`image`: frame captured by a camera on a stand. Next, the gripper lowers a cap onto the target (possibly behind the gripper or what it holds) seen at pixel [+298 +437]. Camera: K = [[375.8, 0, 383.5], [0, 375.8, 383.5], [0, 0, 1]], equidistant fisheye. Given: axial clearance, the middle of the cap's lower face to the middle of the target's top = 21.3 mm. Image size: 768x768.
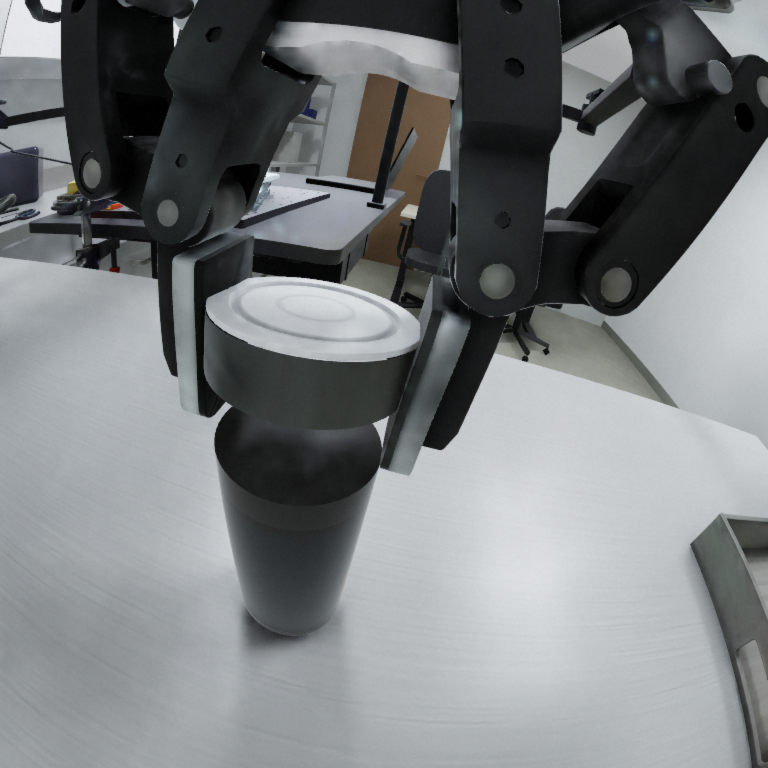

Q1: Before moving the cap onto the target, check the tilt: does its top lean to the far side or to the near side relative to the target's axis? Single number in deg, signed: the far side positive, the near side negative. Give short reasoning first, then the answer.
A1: Leading end at [306, 367]
10 mm back along its center line: [314, 320]
If it were straight, that would be at [312, 322]
The difference has a component of 2.2 px to the far side
At about 2.31 px/mm, that's 2.2 / 2.31 = 1.0 mm
Its top leans asin(1.0 / 10) = 6° that way, so its leading end points to the near side
So: 6

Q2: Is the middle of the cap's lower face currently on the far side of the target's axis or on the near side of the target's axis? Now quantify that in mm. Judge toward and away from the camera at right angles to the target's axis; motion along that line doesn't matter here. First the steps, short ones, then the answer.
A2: Leading end at [306, 367], target at [298, 437]
Gap along the axis ≈ 21.3 mm
Pushed straight on, it lands at [299, 445]
Its miss has a component of 7.5 px to the near side
Scale that way ≈ 2.93 px/mm
Offset = 7.5 / 2.93 = 2.6 mm
So: 2.6 mm to the near side
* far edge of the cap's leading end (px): [310, 330]
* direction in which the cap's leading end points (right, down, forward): [-0.22, 0.86, 0.46]
